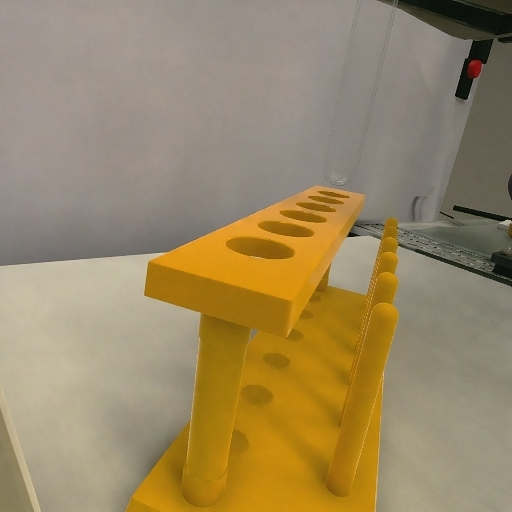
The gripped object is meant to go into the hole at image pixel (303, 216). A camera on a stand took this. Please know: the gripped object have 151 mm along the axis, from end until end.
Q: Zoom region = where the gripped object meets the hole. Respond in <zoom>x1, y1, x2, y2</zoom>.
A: <zoom>240, 60, 470, 290</zoom>
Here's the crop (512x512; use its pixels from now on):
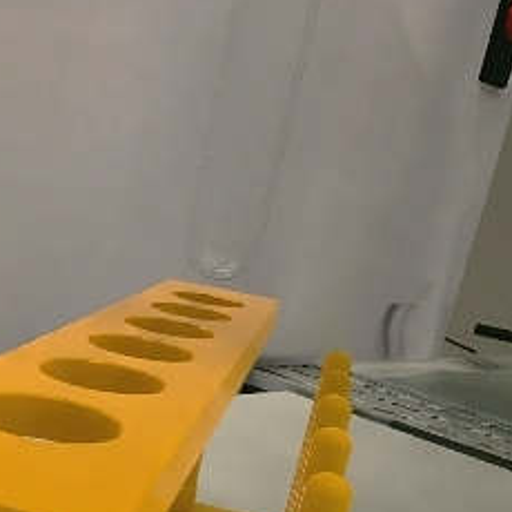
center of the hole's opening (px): x=141, y=347
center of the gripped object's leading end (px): x=213, y=279
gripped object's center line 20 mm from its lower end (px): x=237, y=175
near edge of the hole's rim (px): x=137, y=357
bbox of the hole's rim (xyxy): [89, 334, 194, 361]
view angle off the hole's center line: 79.1 deg
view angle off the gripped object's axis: 82.8 deg
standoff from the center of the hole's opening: 16.7 mm
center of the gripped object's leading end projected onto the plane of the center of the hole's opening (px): x=196, y=361

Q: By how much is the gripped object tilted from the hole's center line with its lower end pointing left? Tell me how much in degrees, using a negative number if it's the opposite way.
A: +0.8

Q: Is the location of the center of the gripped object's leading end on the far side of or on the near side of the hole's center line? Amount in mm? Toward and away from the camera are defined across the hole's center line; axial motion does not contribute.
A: Can't tell exactly from this view: somewhere between 10.0 mm to the near side and 1.0 mm to the far side. I'd look again from closer, or from another side.
